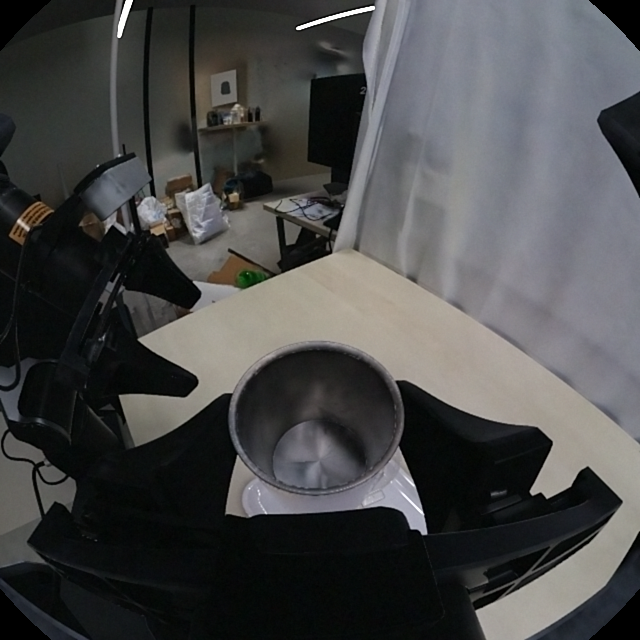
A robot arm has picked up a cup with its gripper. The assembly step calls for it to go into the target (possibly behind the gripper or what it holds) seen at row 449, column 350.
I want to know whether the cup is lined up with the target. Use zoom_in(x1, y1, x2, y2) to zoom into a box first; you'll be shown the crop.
zoom_in(110, 300, 450, 640)
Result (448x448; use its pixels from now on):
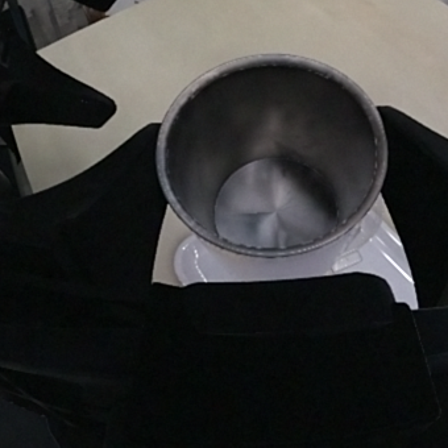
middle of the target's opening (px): (317, 196)
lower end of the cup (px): (276, 219)
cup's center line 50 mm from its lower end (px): (273, 179)
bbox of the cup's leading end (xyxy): [204, 156, 350, 290]
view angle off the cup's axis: 17°
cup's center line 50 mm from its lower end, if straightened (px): (281, 174)
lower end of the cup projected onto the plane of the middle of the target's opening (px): (274, 239)
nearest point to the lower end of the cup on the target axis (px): (325, 171)
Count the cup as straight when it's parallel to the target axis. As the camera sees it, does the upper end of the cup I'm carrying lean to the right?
No
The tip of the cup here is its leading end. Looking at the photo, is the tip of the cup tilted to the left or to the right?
To the right.
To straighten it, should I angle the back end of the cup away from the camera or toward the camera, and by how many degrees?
Away from the camera, 3 degrees
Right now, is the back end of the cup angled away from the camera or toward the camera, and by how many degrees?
Toward the camera, 3 degrees
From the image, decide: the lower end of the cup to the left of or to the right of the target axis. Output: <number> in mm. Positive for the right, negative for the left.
-17.9
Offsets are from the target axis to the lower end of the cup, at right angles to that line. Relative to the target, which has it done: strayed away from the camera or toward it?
toward
